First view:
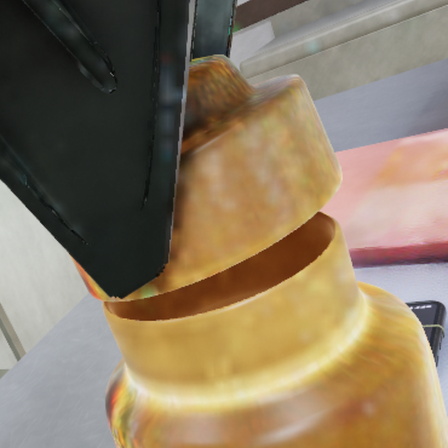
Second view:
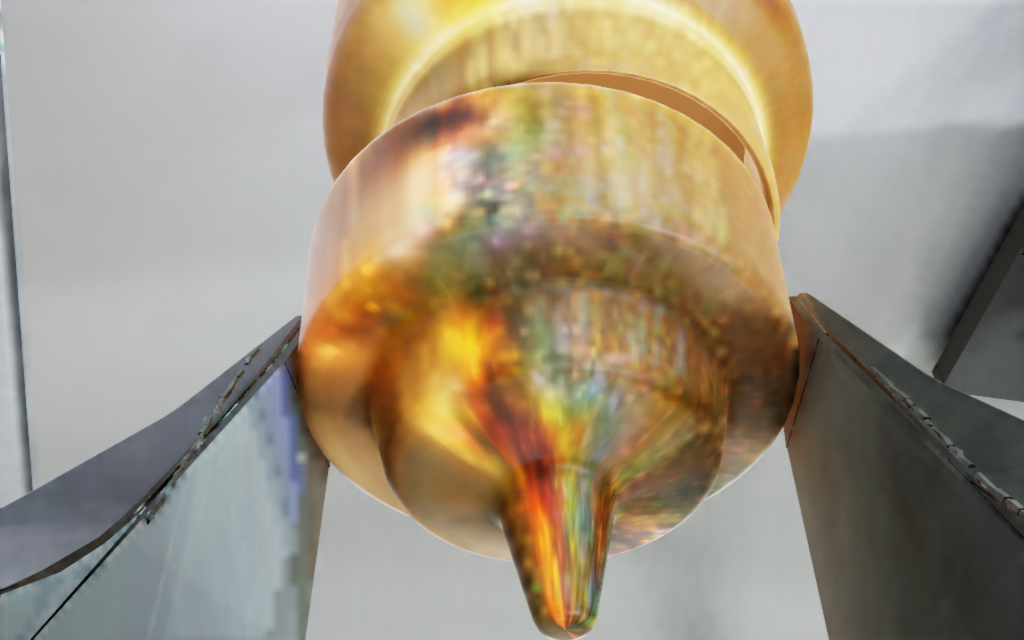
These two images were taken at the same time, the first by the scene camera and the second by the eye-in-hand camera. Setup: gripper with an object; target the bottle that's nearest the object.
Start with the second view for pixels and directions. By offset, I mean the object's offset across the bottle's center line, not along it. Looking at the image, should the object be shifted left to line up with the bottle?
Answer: No
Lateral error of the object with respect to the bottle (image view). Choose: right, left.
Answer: Left
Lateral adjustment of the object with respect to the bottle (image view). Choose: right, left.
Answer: Right
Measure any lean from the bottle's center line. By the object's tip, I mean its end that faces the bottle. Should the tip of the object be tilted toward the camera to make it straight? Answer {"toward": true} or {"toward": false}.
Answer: {"toward": false}
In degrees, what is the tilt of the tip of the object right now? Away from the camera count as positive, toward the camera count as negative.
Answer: -6°
